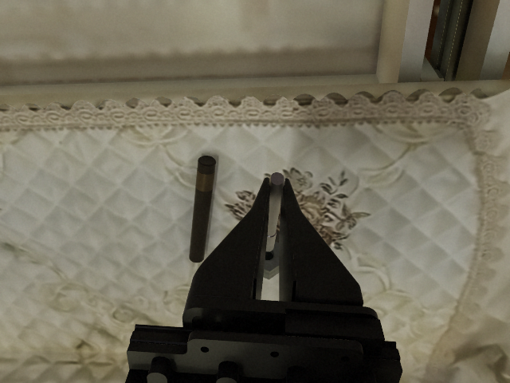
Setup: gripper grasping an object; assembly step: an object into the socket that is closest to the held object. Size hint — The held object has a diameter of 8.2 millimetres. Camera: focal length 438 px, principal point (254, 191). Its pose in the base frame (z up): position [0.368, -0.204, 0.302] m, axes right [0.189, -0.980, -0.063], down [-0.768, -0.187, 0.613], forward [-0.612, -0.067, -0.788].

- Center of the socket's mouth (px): (267, 254)
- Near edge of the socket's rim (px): (267, 260)
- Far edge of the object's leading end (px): (268, 240)
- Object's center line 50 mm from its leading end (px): (270, 231)
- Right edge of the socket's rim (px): (274, 254)
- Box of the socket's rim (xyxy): [261, 248, 274, 260]
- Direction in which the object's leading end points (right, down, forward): [0.00, 0.32, 0.95]
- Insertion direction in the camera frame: [0.01, 0.39, 0.92]
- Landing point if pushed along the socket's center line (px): (268, 253)
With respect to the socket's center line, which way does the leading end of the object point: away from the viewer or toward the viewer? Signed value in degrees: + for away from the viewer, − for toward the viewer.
5
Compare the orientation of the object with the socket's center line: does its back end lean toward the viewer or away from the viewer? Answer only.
Toward
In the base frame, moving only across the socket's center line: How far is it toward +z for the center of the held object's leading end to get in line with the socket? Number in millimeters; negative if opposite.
0.3
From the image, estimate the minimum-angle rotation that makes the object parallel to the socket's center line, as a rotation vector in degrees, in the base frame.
[-1, 4, 1]
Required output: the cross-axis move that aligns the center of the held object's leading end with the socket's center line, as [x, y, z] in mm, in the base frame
[-0.2, 0.2, 0.3]
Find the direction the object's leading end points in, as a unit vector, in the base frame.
[-0.82, -0.13, -0.55]
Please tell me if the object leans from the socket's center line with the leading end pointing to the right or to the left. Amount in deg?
Left, 1 deg
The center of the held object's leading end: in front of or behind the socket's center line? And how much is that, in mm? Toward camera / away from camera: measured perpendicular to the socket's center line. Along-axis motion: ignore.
Behind, 0.4 mm
